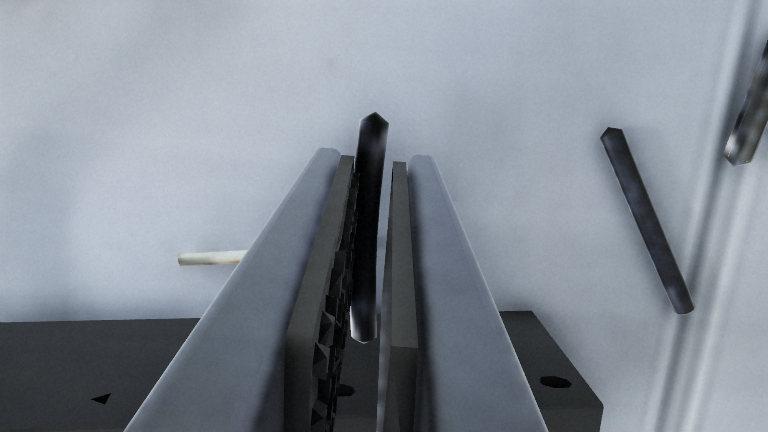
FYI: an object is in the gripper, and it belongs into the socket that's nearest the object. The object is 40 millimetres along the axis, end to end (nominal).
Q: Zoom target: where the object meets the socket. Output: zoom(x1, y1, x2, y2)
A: zoom(280, 140, 560, 420)
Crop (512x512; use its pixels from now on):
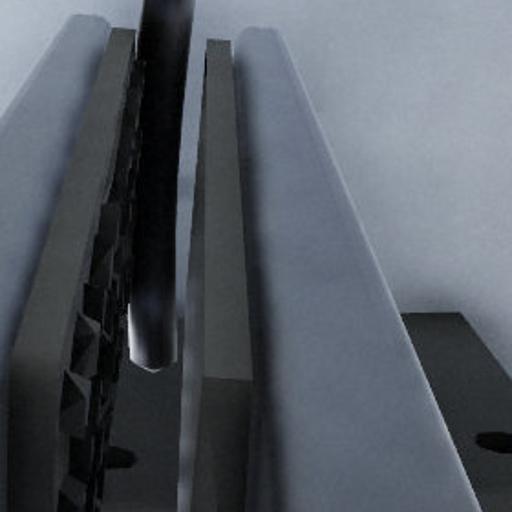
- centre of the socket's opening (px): [107, 457]
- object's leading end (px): [152, 372]
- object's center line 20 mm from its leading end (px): [160, 175]
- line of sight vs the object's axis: 58 deg
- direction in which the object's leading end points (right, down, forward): [-0.05, 0.94, 0.34]
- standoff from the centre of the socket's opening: 9.2 mm
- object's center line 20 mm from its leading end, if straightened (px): [156, 172]
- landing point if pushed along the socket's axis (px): [149, 456]

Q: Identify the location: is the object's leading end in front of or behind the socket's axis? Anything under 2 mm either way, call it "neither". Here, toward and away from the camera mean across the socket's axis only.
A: neither

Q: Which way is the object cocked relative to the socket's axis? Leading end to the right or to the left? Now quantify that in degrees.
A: left, 1 deg

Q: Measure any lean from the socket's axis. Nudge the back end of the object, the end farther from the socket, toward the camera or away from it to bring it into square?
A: Away from it

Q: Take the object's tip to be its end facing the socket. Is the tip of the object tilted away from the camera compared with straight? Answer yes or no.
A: yes
